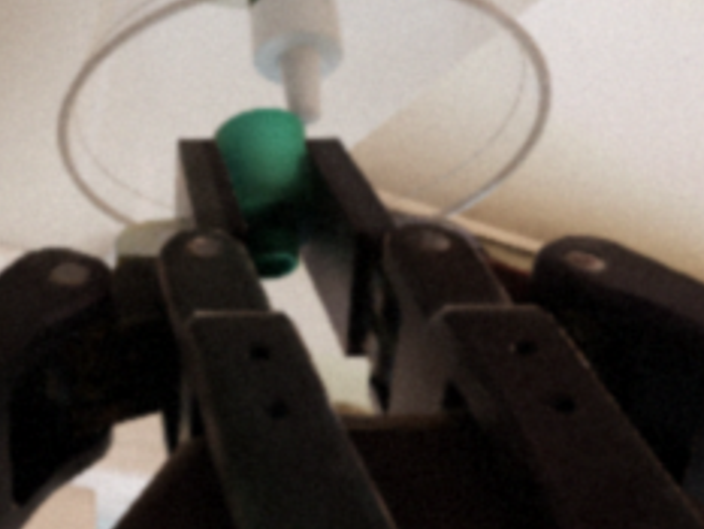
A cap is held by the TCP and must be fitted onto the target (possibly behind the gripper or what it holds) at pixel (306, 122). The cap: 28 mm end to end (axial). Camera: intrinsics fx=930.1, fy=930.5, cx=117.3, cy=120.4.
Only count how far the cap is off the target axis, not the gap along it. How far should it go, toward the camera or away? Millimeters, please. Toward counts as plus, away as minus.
-2.3 mm
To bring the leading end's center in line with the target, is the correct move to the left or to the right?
Right
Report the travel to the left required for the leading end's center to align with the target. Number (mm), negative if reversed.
-9.2
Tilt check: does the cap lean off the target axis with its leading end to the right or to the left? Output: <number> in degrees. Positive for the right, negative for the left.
0
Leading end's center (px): [257, 134]
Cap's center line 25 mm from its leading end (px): [268, 254]
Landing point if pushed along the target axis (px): [256, 121]
